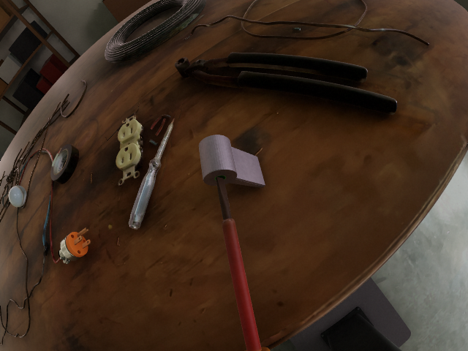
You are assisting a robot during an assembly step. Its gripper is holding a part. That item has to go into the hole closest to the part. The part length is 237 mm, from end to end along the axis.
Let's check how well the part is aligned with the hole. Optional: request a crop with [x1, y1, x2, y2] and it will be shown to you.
[170, 150, 270, 250]
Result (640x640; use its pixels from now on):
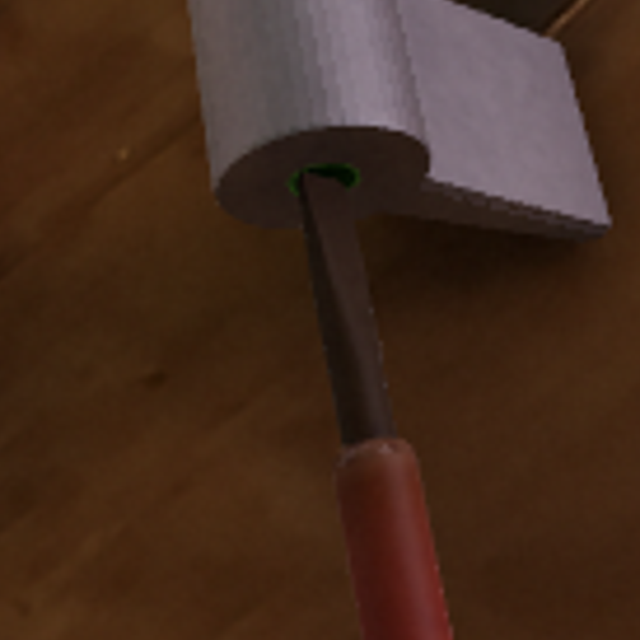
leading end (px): [320, 178]
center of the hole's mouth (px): [324, 180]
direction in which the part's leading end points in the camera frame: [-0.19, -0.87, 0.45]
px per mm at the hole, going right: 9.0
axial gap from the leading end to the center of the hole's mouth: 1.2 mm
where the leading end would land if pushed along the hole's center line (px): [318, 169]

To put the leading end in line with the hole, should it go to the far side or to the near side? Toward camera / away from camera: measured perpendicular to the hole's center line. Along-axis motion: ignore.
far side
